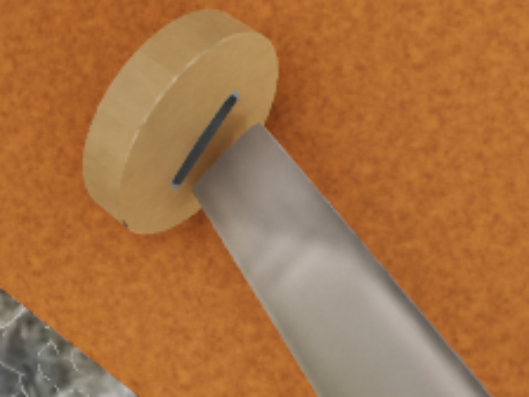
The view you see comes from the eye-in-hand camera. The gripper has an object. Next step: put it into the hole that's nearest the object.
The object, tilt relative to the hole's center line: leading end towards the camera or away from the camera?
Away
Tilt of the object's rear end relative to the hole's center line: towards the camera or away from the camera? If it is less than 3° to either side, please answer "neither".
Towards
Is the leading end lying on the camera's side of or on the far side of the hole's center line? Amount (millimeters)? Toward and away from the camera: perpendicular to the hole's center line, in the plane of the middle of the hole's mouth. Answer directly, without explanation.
Far side, 11 mm
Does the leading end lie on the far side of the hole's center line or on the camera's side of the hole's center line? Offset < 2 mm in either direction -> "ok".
Far side
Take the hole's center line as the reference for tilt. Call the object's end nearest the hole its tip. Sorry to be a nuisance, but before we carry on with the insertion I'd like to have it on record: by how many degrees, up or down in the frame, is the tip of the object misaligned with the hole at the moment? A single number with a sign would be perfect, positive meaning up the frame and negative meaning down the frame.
+12°
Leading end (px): [226, 158]
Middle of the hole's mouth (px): [203, 140]
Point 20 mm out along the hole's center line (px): [258, 179]
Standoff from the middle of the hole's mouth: 4 mm
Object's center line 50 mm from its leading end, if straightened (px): [366, 259]
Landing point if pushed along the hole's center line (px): [216, 151]
